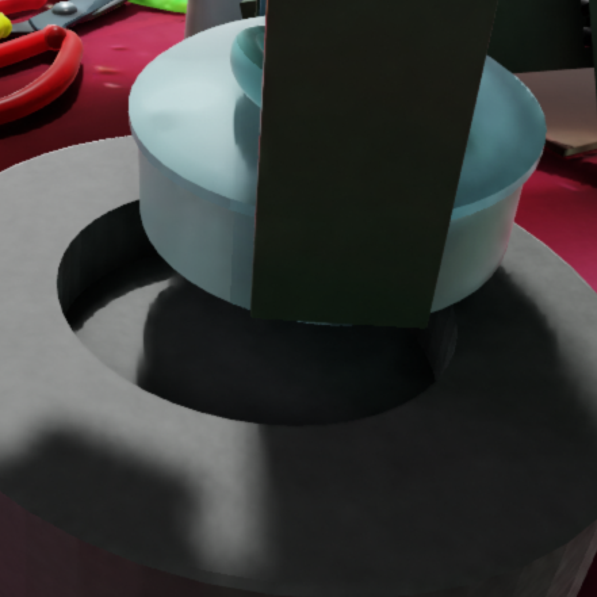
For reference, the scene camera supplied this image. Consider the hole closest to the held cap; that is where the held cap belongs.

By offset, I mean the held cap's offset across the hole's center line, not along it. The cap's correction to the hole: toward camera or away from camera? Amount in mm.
Toward camera, 18 mm.
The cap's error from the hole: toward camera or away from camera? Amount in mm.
Away from camera, 18 mm.
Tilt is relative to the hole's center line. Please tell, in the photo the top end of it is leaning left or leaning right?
left
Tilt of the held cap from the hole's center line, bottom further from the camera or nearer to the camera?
Further
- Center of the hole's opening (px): (251, 285)
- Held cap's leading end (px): (316, 207)
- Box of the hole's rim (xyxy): [57, 188, 457, 424]
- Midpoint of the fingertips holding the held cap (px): (322, 162)
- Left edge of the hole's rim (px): (64, 251)
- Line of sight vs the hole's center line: 55°
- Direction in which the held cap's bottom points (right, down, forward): [0.05, 0.83, 0.56]
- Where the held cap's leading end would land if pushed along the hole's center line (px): (310, 239)
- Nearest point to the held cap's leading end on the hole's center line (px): (256, 251)
